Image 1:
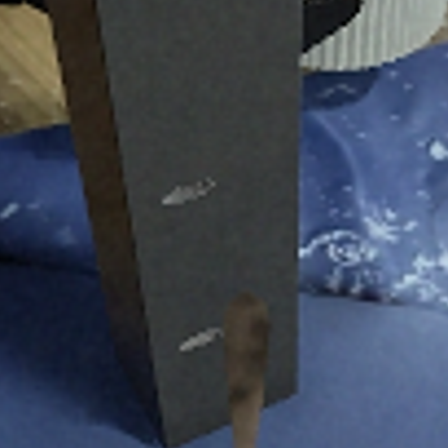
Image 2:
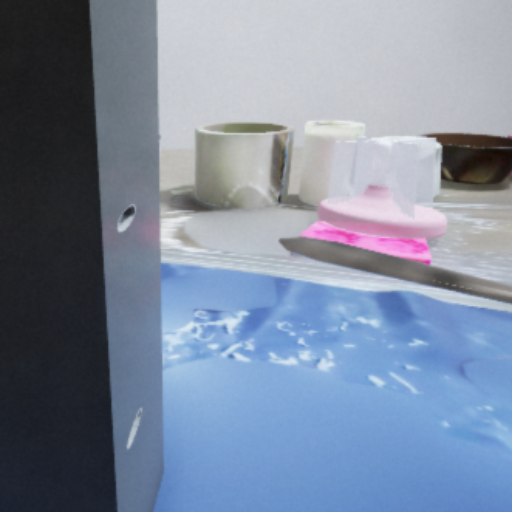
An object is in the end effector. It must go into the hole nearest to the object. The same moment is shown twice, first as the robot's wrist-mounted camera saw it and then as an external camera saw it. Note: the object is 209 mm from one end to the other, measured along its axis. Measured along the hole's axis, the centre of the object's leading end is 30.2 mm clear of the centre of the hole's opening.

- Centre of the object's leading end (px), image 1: (247, 291)
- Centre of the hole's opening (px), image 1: (188, 192)
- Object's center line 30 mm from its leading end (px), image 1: (245, 411)
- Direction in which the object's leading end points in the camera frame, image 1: [-0.03, -0.73, 0.68]
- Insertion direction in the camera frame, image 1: [-0.48, -0.66, 0.58]
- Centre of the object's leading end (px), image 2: (280, 239)
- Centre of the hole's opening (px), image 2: (127, 217)
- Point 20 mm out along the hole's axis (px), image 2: (226, 224)
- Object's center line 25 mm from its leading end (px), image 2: (434, 276)
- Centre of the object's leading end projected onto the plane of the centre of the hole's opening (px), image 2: (126, 228)
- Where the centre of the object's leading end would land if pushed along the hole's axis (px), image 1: (187, 199)
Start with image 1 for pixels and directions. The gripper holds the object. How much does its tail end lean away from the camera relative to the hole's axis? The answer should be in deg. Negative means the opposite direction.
-10
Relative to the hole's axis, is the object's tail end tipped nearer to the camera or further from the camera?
Nearer
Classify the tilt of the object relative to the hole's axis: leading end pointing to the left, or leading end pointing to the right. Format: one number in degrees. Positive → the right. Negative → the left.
25
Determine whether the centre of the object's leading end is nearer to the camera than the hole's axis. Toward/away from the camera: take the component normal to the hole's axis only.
No
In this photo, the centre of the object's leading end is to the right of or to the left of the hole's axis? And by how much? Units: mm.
Left, 1.0 mm
